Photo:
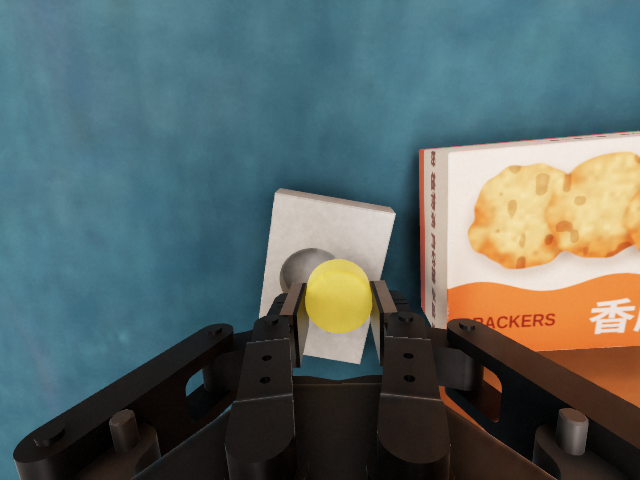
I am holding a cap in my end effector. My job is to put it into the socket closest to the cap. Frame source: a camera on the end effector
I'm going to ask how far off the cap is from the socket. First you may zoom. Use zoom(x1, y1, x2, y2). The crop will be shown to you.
zoom(230, 210, 460, 440)
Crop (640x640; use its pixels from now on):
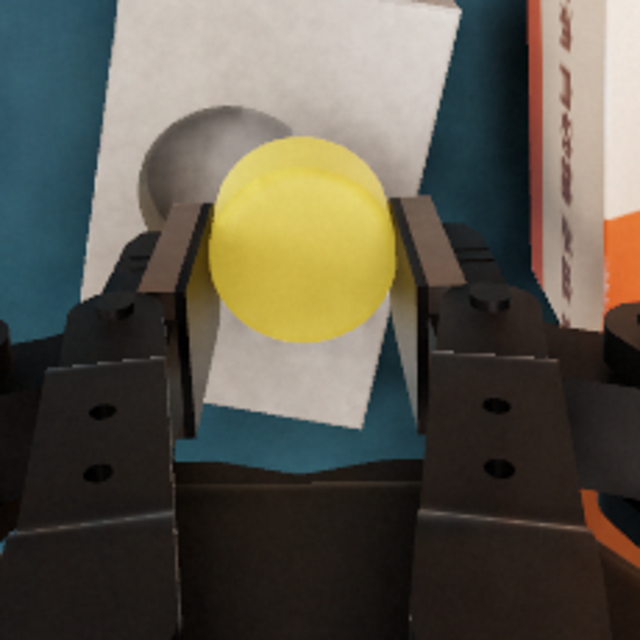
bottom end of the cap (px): (301, 219)
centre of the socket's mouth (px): (230, 194)
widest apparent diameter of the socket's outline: 187 px
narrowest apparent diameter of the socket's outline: 171 px
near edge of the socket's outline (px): (235, 106)
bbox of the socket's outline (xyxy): [137, 106, 323, 277]
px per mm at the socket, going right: 5.2
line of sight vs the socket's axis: 24°
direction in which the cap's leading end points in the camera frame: [0.04, -0.23, 0.97]
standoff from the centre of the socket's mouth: 11.6 mm
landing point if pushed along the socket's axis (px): (300, 193)
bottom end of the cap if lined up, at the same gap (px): (226, 220)
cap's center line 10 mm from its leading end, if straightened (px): (301, 245)

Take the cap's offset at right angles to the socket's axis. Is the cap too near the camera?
Yes

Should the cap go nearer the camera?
No

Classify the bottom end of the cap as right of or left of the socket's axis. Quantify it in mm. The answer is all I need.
13.4 mm right

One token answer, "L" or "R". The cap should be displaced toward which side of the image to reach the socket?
L

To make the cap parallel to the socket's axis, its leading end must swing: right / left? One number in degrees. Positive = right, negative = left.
0
